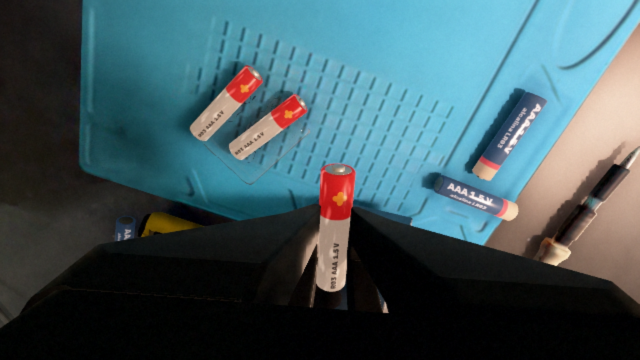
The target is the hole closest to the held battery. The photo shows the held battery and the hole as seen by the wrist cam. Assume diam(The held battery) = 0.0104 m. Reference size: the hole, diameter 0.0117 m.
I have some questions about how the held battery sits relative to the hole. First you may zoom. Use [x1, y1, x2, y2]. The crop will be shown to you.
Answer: [210, 140, 380, 310]
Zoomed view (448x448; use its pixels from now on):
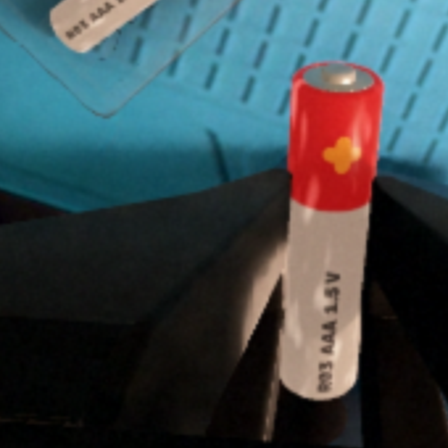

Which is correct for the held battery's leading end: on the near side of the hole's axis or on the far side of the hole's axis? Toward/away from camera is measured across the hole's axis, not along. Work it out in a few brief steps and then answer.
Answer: Leading end at [317, 374], hole at [302, 414]
Gap along the axis ≈ 2.6 mm
Pushed straight in, it lands at [316, 389]
Its miss has a component of 25.6 px to the far side
Scale that way ≈ 5.52 px/mm
Offset = 25.6 / 5.52 = 4.6 mm
=> Far side

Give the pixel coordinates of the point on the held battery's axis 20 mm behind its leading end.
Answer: [326, 248]

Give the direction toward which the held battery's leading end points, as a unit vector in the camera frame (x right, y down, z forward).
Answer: [-0.04, 0.91, 0.41]

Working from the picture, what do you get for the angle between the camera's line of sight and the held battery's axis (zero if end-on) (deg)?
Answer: 48

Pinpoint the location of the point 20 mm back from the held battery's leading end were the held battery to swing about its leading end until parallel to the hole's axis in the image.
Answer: [325, 248]

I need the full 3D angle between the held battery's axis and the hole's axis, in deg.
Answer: 0

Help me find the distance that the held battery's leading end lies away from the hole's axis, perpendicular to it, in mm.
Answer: 4.9
